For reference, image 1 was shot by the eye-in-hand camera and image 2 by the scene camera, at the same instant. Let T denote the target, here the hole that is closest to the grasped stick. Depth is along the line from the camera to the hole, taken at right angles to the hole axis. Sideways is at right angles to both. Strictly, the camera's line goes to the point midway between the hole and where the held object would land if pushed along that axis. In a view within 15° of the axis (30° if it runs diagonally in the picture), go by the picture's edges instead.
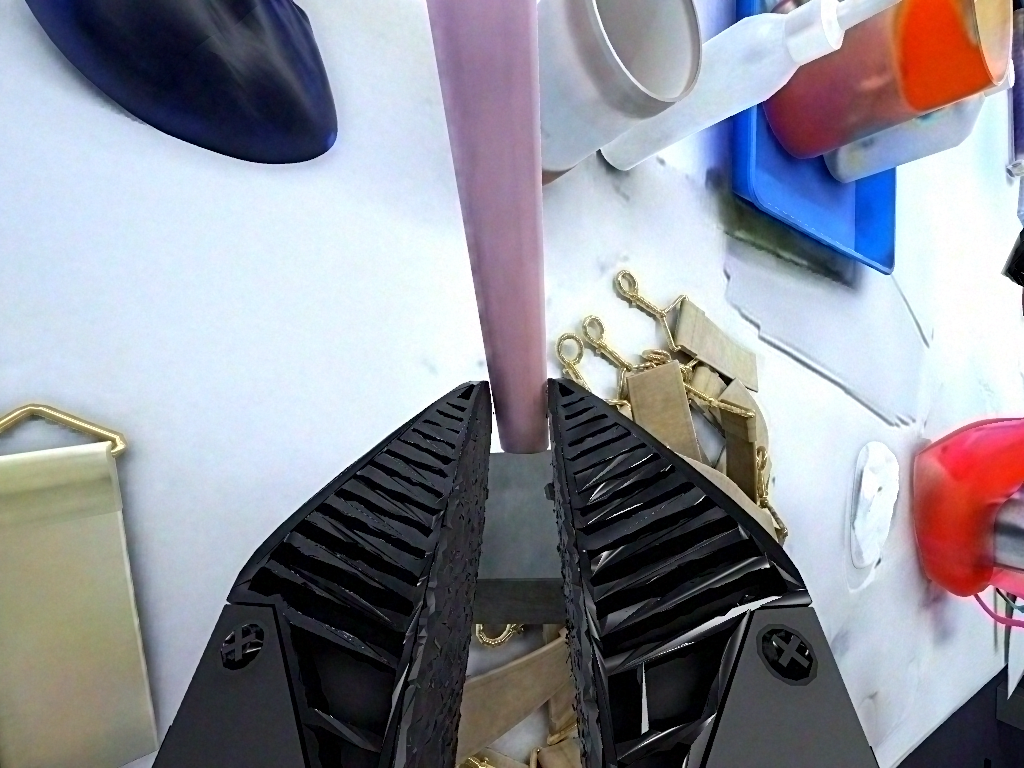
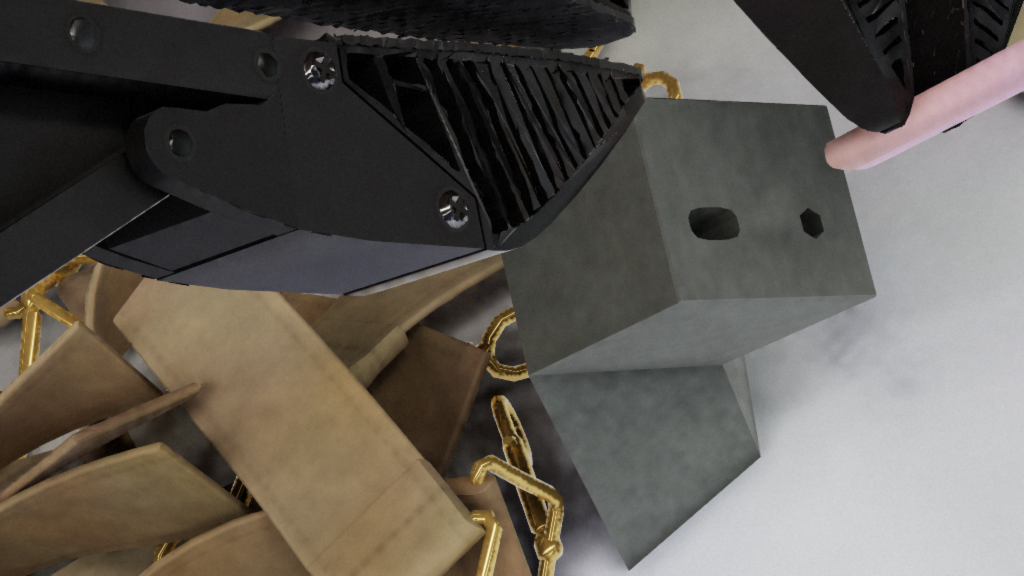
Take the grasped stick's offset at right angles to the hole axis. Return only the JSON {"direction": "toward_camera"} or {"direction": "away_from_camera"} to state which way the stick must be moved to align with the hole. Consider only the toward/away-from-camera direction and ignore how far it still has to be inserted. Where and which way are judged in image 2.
{"direction": "toward_camera"}

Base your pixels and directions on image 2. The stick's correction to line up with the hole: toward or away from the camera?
Toward

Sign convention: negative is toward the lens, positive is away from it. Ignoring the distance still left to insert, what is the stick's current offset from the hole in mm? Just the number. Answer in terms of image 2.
8.3

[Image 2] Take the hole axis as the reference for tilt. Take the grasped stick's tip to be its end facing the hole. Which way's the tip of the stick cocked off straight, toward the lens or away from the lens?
Away

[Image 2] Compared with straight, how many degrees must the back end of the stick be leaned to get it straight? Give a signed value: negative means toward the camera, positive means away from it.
+5°

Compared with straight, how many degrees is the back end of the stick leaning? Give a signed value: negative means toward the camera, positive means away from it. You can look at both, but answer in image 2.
-5°
